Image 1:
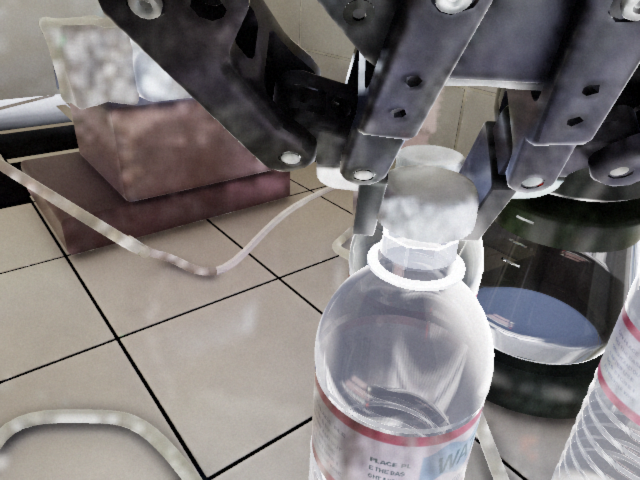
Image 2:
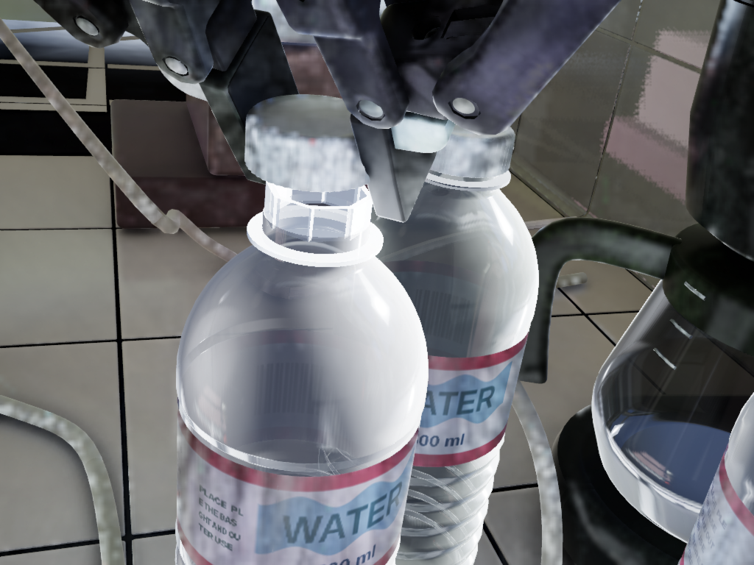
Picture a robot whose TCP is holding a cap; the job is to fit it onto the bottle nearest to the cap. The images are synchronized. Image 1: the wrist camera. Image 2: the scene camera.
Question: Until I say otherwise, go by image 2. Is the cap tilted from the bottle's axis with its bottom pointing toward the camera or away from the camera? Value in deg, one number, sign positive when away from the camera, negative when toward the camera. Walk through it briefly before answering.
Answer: If it were straight, the cap would be seen about 70° from end-on
It's seen about 67° from end-on
Its upper end leans 70 - 67 = 3° toward the camera, so its bottom points away from the camera
Answer: +3
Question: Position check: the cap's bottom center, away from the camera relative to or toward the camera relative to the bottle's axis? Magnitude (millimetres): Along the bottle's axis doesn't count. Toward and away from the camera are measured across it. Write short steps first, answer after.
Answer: Image 2: bottom at [313, 164], bottle at [319, 188]
Image 1: bottom at [423, 217], bottle at [420, 231]
Let g be the gap along the axis, d the offset away from image 2's camera, and s the offset to the right in image 2
s ≈ -1.9 mm
In image 2 it looks 5.2 mm out along the axis: 0.93 g + 0.36 d = 5.2
In image 1 it looks 0.4 mm across the axis (right is positive): -0.6 d + 0.8 s = 0.4
Solving: g = 6.8 mm, d = -3.2 mm
Answer: 3.2 mm toward
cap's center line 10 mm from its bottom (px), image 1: [429, 187]
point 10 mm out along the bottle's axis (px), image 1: [424, 202]
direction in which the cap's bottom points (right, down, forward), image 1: [-0.04, 0.84, 0.54]
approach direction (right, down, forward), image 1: [-0.04, 0.87, 0.48]
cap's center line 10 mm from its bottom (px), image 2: [315, 120]
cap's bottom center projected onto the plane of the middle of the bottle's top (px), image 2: [310, 193]
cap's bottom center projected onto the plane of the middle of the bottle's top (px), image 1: [420, 237]
